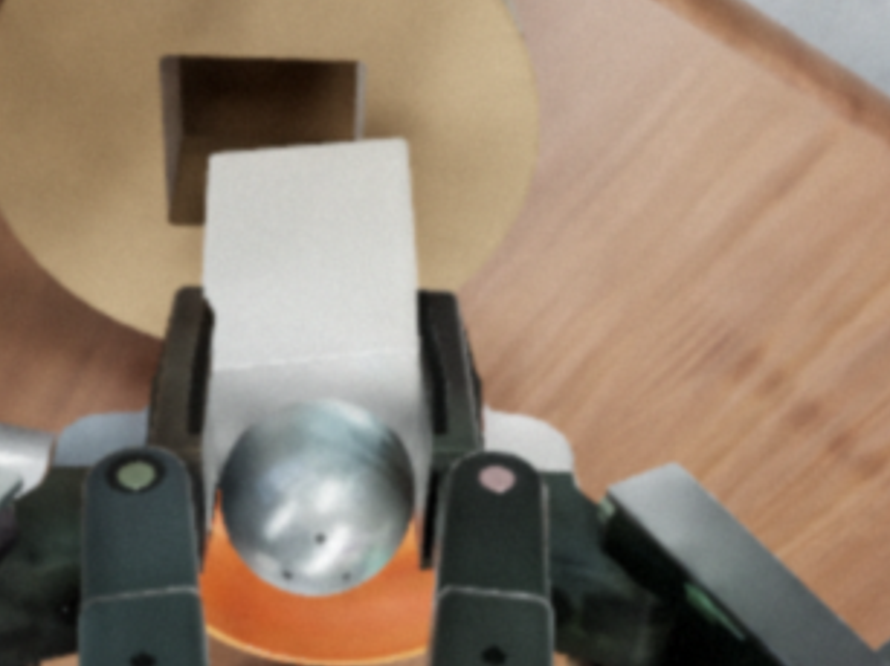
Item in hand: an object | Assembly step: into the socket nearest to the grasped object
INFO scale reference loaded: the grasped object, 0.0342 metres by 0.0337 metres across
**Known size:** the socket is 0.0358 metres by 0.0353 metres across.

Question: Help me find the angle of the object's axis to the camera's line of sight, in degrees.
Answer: 31 degrees
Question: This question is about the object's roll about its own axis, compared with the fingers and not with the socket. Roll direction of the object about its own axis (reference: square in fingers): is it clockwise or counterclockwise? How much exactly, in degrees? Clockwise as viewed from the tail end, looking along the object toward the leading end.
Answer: counterclockwise, 8 degrees
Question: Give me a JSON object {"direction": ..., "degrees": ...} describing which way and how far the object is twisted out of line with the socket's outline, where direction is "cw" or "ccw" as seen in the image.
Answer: {"direction": "ccw", "degrees": 7}
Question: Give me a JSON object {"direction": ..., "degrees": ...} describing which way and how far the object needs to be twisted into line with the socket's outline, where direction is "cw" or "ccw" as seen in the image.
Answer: {"direction": "cw", "degrees": 7}
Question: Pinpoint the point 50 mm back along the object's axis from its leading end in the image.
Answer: [318, 410]
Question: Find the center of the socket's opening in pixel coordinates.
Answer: [264, 146]
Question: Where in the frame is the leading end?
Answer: [318, 228]
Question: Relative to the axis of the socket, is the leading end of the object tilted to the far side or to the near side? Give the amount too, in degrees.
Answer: far side, 4 degrees
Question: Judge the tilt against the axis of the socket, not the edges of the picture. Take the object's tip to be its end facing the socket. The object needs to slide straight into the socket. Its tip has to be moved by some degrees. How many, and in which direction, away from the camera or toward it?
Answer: 4 degrees, toward the camera.
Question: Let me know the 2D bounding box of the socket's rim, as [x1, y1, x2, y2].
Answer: [158, 54, 367, 228]
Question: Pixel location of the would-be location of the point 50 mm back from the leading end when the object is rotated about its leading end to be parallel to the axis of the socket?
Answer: [319, 430]
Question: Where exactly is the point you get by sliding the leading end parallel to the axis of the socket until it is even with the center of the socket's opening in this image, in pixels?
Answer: [317, 190]
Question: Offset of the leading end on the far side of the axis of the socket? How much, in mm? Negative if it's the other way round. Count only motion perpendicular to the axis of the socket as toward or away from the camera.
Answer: +9.3
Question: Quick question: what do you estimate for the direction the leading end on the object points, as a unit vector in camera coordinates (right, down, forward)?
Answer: [-0.09, -0.51, 0.86]
